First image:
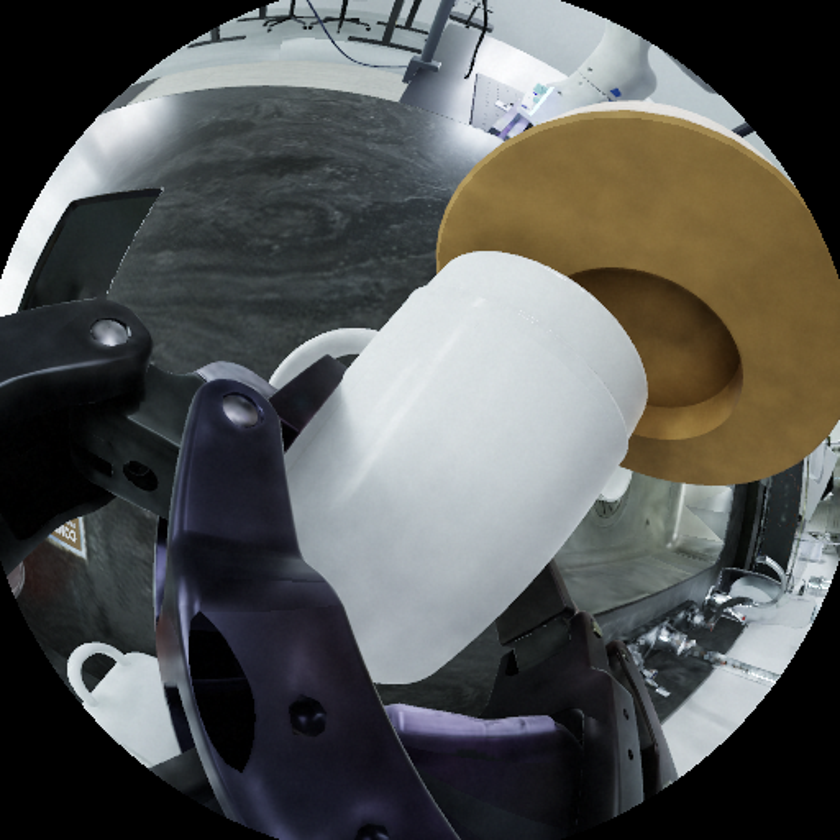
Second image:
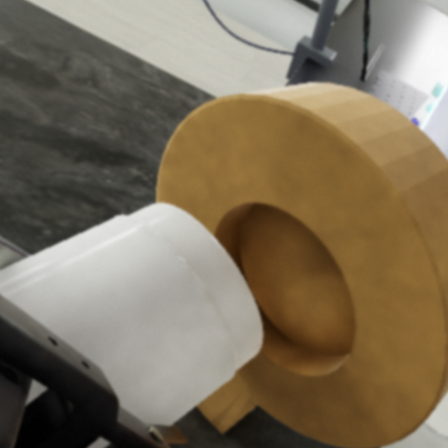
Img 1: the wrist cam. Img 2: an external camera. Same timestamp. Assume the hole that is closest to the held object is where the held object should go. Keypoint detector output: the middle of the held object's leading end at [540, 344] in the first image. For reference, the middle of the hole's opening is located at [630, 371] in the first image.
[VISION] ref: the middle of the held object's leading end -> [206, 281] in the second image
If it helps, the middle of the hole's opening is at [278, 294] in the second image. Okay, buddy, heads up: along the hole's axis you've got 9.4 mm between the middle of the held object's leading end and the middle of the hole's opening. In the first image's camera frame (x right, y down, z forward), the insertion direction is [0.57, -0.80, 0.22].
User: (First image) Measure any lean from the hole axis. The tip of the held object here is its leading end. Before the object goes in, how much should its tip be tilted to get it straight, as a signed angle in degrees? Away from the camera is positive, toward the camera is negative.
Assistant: +9°
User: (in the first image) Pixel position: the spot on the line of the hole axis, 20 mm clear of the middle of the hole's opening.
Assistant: [611, 425]
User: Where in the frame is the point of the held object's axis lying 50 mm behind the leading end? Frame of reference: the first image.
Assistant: [430, 487]
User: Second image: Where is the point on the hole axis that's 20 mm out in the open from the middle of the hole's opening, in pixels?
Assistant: [237, 319]
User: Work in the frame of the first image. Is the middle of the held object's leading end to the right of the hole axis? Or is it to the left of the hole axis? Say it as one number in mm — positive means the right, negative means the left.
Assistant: -27.7
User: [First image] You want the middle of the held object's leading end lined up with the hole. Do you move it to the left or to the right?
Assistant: right
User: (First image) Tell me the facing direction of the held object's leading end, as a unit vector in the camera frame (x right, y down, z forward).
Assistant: [0.63, -0.78, 0.03]
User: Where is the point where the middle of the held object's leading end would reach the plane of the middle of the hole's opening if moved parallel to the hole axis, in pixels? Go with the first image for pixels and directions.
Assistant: [552, 323]
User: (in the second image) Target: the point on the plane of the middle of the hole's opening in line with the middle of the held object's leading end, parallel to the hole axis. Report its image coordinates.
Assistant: [225, 272]
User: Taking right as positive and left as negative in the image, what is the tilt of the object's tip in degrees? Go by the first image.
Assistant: 8°
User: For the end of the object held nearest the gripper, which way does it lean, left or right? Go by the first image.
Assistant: left
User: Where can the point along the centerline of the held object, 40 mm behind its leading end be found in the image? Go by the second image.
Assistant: [107, 342]
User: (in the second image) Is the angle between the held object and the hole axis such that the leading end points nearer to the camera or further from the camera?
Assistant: nearer
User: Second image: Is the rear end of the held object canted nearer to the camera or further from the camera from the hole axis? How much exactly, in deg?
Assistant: further, 11°
